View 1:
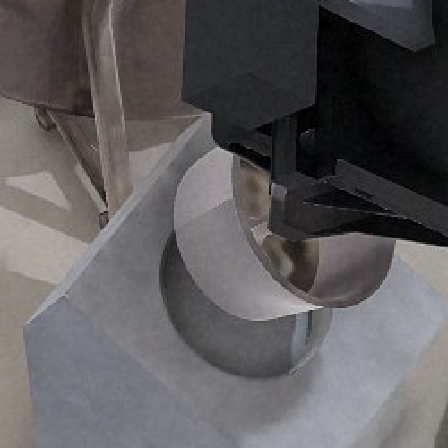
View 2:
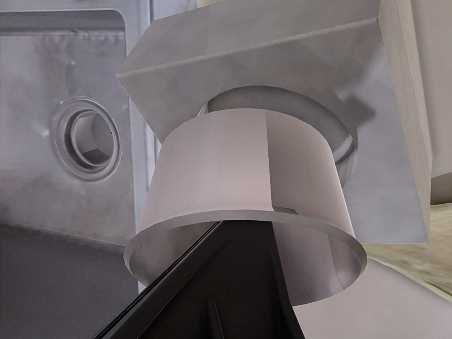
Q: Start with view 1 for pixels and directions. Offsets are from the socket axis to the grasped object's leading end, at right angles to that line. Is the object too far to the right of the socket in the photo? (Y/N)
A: N
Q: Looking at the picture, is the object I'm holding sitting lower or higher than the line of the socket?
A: higher
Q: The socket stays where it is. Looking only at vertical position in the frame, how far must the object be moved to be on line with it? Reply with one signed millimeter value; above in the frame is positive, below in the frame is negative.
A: -9.3 mm
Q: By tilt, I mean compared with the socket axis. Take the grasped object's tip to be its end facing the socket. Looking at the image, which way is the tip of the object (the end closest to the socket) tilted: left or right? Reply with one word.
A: left
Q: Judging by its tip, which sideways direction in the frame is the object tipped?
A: Left
